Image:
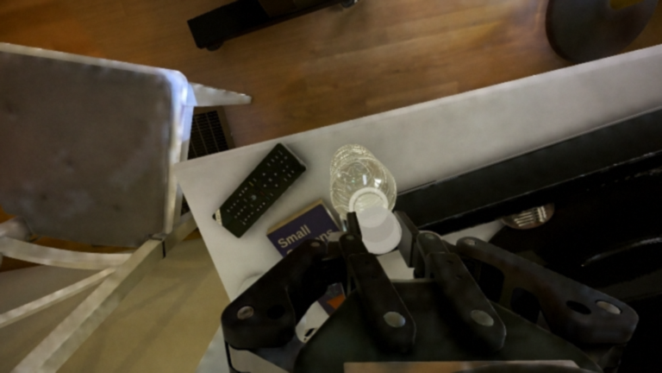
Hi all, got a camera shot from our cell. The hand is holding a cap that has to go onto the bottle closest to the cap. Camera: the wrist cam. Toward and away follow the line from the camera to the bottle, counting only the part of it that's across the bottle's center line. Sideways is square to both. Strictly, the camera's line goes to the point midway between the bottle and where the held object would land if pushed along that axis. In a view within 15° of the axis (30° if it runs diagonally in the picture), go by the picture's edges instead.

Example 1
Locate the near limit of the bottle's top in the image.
(365, 199)

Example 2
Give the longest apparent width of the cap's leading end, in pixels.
43

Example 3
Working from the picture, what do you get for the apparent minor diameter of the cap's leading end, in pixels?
38

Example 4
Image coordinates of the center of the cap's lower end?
(375, 225)

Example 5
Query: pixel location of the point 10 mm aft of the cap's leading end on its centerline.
(378, 232)

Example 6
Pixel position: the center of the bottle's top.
(371, 213)

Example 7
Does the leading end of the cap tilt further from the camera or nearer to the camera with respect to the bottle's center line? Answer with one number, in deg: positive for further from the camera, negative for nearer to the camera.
0

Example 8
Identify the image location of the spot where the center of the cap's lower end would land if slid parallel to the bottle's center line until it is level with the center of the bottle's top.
(371, 215)

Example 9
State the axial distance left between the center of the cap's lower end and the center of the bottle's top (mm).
16.7

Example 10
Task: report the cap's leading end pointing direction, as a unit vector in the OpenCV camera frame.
[0.00, -0.28, 0.96]

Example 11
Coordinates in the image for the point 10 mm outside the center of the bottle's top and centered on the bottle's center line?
(373, 218)

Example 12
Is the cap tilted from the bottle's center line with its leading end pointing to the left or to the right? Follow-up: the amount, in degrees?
0 degrees

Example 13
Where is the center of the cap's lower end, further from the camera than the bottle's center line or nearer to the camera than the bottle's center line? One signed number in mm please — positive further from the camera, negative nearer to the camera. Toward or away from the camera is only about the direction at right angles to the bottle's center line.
2.2

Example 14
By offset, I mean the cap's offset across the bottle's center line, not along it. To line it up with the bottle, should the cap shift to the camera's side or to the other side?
the camera's side
